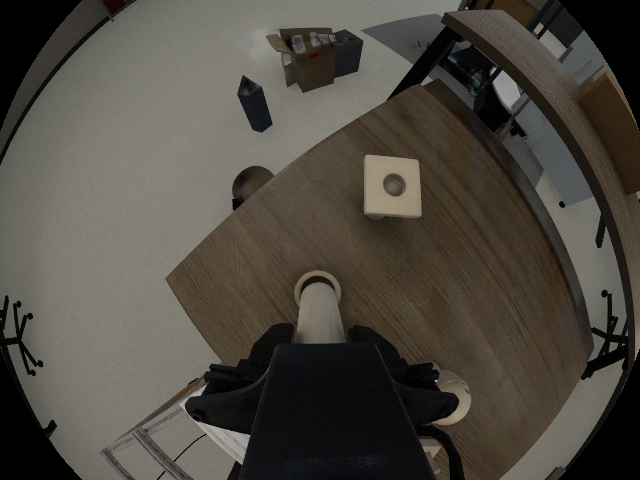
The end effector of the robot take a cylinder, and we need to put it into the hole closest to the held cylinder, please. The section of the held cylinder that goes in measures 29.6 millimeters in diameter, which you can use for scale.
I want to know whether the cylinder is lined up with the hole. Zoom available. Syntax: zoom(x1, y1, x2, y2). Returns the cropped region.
zoom(250, 240, 360, 350)
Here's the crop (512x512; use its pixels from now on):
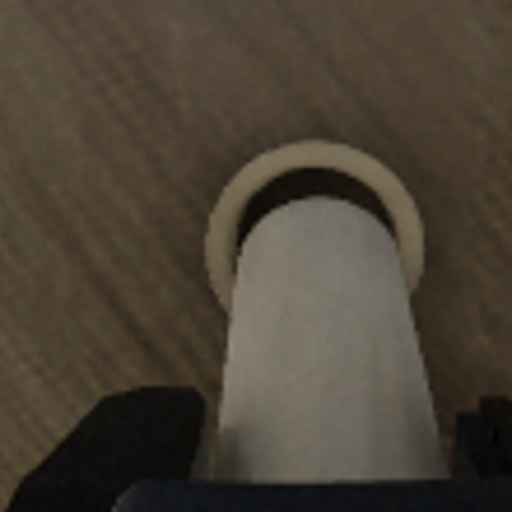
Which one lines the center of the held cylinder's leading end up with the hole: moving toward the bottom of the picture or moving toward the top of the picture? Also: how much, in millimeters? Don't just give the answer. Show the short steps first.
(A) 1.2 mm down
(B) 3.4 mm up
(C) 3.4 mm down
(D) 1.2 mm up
Leading end at (318, 272), hole at (315, 250)
Gap along the axis ≈ 8.1 mm
Pushed straight in, it lands at (318, 268)
Its miss has a component of 17.7 px toward the bottom of the picture
Scale that way ≈ 5.24 px/mm
Offset = 17.7 / 5.24 = 3.4 mm
Final answer: B
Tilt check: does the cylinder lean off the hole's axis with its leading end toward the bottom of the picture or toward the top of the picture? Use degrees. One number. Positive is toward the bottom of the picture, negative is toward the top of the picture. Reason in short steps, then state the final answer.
Leading end at (318, 272)
50 mm back along its center line: (332, 416)
If it were straight, that would be at (317, 310)
The difference has a component of 109.3 px toward the bottom of the picture
At about 7.05 px/mm, that's 109.3 / 7.05 = 15.5 mm
Its tail end leans asin(15.5 / 50) = 18° that way, so its leading end points toward the top of the picture
Final answer: -18
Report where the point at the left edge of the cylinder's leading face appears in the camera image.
(237, 273)
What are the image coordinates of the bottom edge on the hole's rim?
(315, 335)
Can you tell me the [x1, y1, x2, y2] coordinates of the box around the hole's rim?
[228, 164, 401, 335]
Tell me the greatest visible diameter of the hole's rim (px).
173
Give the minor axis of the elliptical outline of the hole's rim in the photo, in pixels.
168
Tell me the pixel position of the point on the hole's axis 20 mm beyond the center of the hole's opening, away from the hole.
(314, 260)
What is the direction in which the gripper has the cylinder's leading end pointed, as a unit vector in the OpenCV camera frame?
[-0.05, -0.17, 0.98]
